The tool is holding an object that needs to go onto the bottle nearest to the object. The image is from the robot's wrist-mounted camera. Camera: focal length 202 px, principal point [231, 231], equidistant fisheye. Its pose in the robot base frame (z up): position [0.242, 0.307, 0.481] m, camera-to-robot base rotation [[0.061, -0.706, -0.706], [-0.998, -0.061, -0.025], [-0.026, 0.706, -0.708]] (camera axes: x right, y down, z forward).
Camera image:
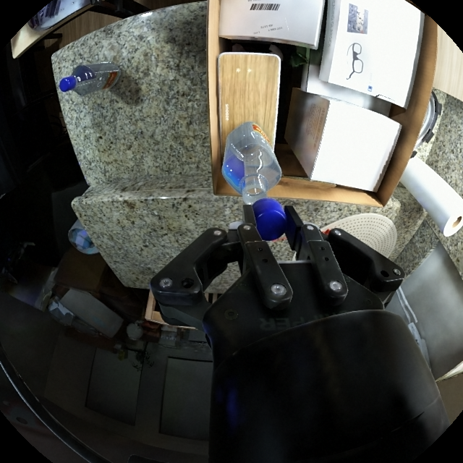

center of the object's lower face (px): [265, 213]
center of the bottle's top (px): [255, 197]
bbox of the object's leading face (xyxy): [248, 197, 282, 228]
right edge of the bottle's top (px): [267, 195]
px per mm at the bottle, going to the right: 1.0
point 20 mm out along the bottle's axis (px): [256, 209]
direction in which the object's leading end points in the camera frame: [-0.01, -0.53, 0.85]
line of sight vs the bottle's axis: 35°
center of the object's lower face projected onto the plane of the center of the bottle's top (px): [262, 193]

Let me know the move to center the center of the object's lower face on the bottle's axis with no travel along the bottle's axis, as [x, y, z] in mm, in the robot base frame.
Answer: [-5.7, 6.7, 0.0]

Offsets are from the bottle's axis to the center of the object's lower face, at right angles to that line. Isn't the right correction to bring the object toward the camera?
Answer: No

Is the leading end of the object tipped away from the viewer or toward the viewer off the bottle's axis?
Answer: away

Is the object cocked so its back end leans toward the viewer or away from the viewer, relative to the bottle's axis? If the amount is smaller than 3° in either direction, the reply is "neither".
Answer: toward

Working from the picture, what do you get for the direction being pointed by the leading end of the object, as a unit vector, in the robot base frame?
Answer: [-0.22, 0.02, -0.97]

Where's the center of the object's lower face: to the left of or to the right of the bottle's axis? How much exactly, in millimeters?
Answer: right, 7.9 mm

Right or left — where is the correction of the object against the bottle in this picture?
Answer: Left

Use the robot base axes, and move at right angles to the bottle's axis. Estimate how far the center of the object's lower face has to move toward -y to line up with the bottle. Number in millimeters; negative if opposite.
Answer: -6.7

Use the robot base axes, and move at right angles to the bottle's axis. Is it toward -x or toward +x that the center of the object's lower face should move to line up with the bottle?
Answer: -x
